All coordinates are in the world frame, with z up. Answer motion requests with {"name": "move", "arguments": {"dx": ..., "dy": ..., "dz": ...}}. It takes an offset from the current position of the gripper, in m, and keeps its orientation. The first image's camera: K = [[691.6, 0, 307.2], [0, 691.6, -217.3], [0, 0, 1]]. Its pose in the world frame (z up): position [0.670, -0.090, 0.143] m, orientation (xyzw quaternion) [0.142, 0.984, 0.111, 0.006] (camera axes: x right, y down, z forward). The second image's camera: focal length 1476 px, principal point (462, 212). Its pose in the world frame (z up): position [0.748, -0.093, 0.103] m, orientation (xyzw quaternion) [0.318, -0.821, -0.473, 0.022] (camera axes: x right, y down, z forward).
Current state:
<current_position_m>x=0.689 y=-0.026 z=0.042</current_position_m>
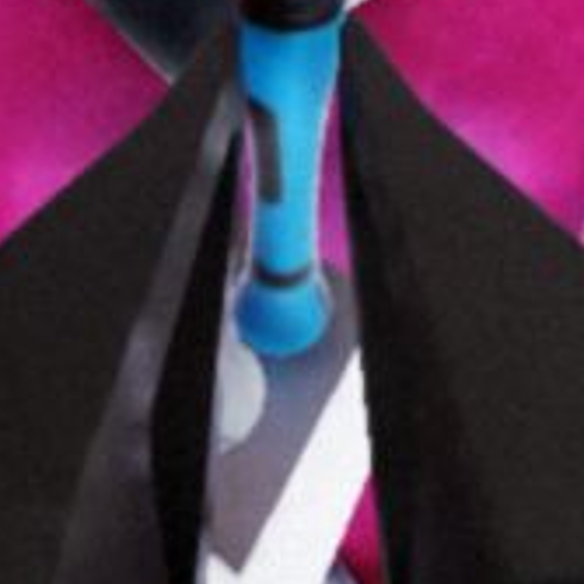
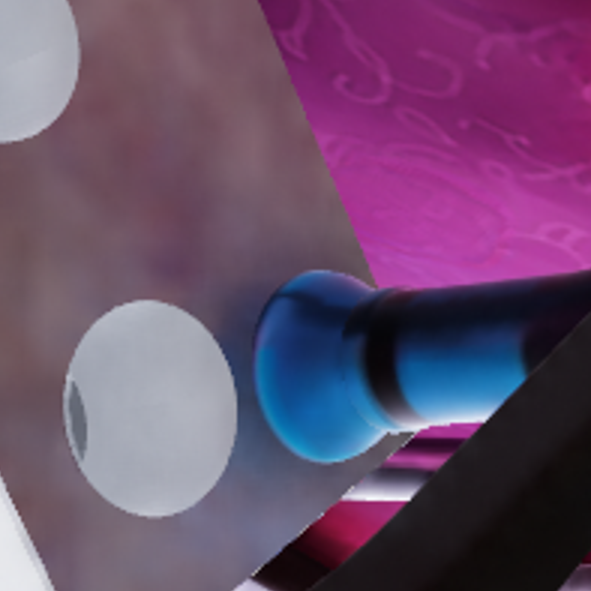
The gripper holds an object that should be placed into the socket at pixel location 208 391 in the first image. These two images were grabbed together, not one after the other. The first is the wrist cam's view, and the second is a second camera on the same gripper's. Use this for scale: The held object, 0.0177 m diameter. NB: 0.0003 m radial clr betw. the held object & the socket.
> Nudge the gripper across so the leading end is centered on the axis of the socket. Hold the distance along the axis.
{"name": "move", "arguments": {"dx": 0.011, "dy": -0.004, "dz": 0.011}}
